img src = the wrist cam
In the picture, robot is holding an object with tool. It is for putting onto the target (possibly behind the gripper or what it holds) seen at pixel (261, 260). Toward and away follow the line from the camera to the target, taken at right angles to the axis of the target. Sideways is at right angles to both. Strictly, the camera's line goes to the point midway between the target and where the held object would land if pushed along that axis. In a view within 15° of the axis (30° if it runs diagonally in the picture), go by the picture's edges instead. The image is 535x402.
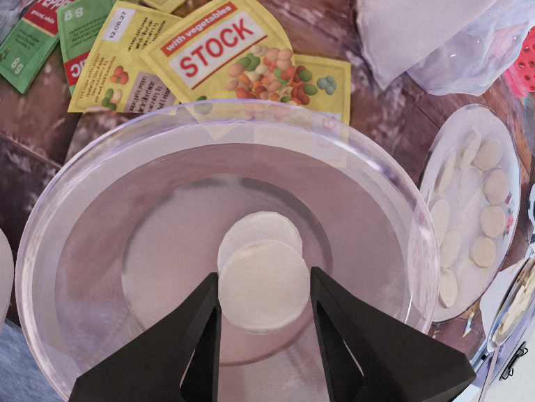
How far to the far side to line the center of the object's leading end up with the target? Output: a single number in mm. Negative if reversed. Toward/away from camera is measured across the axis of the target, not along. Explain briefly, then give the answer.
Leading end at [264, 288], target at [261, 260]
Gap along the axis ≈ 25.8 mm
Pushed straight on, it lands at [254, 265]
Its miss has a component of 2.3 px to the far side
Scale that way ≈ 1.65 px/mm
Offset = 2.3 / 1.65 = 1.4 mm
Answer: -1.4

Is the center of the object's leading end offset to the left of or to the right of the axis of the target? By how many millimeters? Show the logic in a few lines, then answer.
Leading end at [264, 288], target at [261, 260]
Gap along the axis ≈ 25.8 mm
Pushed straight on, it lands at [254, 265]
Its miss has a component of 8.2 px left
Scale that way ≈ 1.84 px/mm
Offset = 8.2 / 1.84 = 4.5 mm
Answer: left, 4.5 mm

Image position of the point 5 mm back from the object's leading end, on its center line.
[267, 293]

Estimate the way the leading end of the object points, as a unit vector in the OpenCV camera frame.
[-0.22, -0.15, 0.96]
